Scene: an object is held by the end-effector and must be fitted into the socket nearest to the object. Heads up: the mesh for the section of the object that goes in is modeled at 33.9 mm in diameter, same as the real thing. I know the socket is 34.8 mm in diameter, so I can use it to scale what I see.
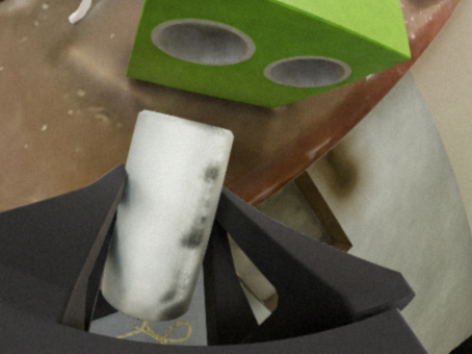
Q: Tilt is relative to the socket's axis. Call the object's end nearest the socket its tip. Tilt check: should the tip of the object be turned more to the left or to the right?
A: left
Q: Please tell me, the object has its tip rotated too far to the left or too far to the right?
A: Too far to the right.
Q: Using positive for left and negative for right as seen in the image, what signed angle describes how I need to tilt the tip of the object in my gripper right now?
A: 5°
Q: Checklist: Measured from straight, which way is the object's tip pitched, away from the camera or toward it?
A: The tip is pitched 7° toward the camera.
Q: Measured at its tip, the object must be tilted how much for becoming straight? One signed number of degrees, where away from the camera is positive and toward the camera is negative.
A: +7°
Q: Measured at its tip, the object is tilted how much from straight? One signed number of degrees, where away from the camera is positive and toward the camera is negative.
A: -7°
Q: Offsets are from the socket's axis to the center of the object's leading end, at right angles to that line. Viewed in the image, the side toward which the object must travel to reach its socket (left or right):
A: Right
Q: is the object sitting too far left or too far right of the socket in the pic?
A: too far left
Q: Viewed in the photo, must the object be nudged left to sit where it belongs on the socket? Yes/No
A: No
